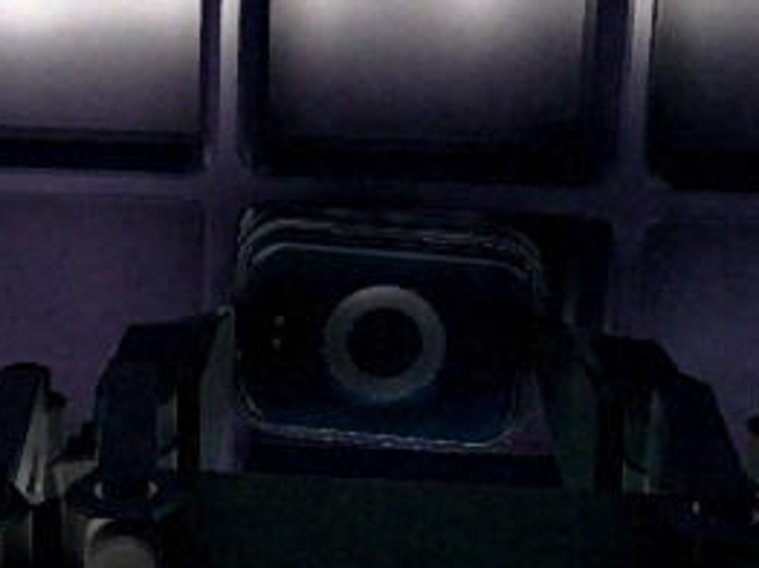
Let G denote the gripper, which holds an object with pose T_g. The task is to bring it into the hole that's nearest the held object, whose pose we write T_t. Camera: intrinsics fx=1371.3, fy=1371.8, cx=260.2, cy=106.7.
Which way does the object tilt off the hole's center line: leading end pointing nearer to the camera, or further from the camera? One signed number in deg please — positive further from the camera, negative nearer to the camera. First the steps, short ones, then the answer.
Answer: If it were straight, the object would be seen about 19° from end-on
It's seen about 22° from end-on
Its tail end leans 22 - 19 = 3° further from the camera, so its leading end points nearer to the camera
=> -3
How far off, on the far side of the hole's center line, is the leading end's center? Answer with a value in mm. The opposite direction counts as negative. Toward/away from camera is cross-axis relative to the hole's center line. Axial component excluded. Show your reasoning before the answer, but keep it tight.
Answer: Leading end at (382, 319), hole at (418, 356)
Gap along the axis ≈ 15.0 mm
Pushed straight in, it lands at (377, 292)
Its miss has a component of 70.4 px nearer to the camera
Scale that way ≈ 5.24 px/mm
Offset = 70.4 / 5.24 = 13.4 mm
=> -13.4
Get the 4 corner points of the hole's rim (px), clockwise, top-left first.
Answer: (236, 200), (616, 214), (594, 508), (229, 492)
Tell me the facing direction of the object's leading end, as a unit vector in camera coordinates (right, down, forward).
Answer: [0.05, -0.22, 0.97]
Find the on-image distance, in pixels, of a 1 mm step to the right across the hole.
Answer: 5.5
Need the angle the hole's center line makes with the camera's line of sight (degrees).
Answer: 21
